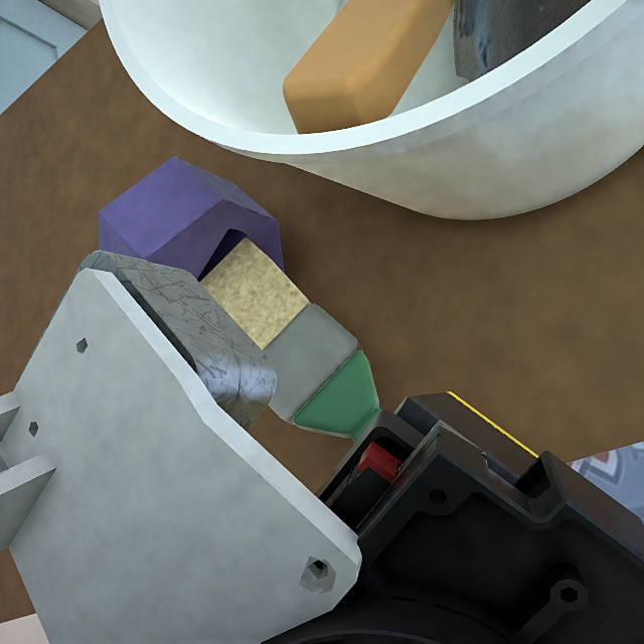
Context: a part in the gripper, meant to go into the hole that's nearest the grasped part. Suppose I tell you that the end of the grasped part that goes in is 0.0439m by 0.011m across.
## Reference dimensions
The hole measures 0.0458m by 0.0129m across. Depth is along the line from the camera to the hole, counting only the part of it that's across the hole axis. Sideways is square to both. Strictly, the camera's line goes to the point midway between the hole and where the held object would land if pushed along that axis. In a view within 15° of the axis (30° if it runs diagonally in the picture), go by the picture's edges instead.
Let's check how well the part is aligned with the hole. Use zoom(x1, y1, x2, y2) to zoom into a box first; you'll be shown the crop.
zoom(80, 110, 420, 450)
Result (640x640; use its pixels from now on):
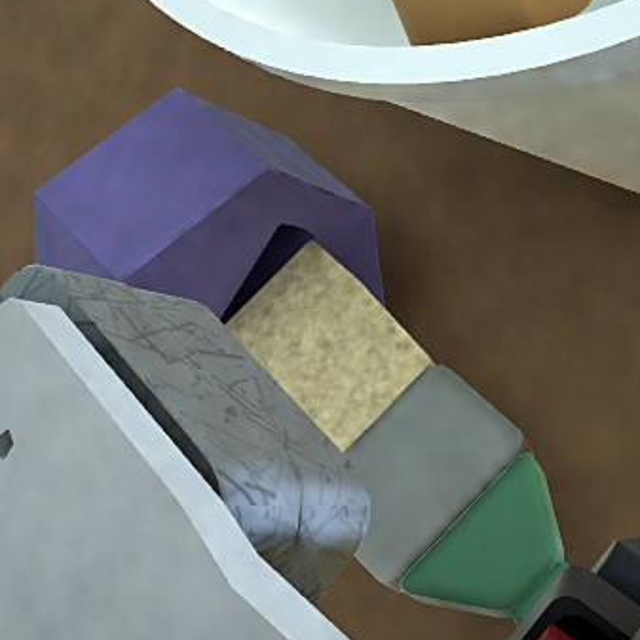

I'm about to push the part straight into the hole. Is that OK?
Not yet. Twist the part 21° counterclockwise, as seen from its back end. Then guide it straight in.

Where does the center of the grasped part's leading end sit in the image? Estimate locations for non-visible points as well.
(247, 311)

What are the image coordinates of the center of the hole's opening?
(247, 311)

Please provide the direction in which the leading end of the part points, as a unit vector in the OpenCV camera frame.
[-0.67, -0.59, 0.45]

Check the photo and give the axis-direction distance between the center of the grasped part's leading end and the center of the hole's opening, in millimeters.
0.5

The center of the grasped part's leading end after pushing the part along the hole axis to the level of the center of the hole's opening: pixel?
(245, 310)
